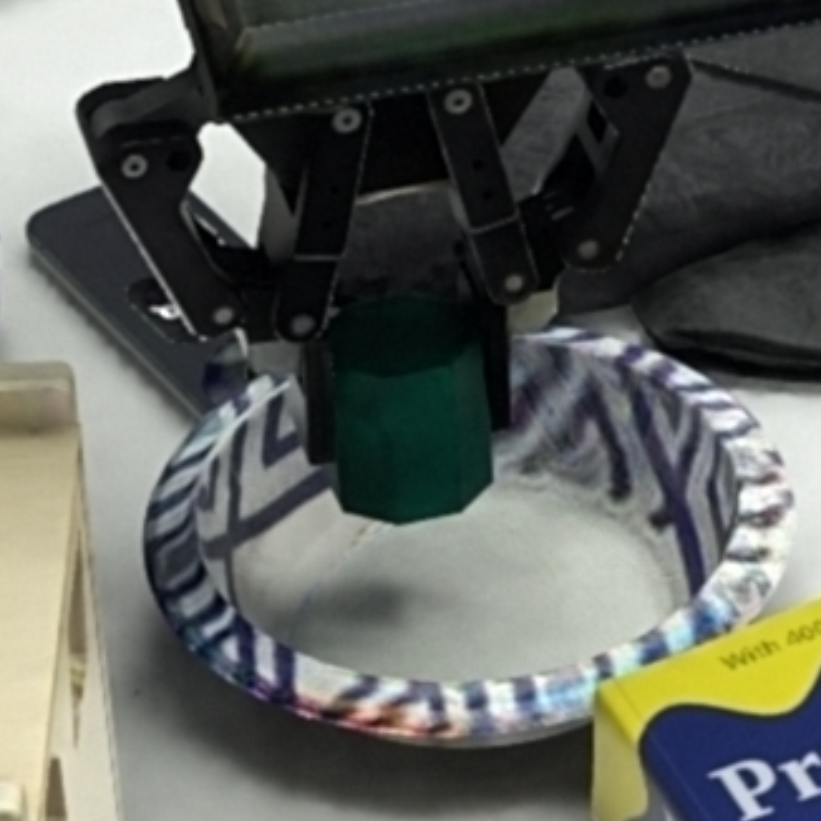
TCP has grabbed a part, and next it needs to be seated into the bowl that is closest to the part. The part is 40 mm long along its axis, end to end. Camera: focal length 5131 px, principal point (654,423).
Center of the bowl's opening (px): (467,504)
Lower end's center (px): (410,482)
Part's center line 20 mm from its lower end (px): (403,408)
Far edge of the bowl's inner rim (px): (456,339)
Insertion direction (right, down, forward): [0.02, 0.78, 0.62]
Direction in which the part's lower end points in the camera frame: [0.06, 0.86, 0.50]
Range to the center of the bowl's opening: 120.4 cm
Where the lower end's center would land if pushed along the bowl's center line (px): (411,493)
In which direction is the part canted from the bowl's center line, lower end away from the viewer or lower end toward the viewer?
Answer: Toward
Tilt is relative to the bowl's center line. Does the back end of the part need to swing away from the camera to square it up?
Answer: No
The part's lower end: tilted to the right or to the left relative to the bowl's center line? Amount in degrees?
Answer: 2° right
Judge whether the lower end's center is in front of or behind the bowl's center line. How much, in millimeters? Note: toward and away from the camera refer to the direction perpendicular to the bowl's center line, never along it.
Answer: 5 mm behind
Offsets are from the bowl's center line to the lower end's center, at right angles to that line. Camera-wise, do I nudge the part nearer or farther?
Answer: nearer
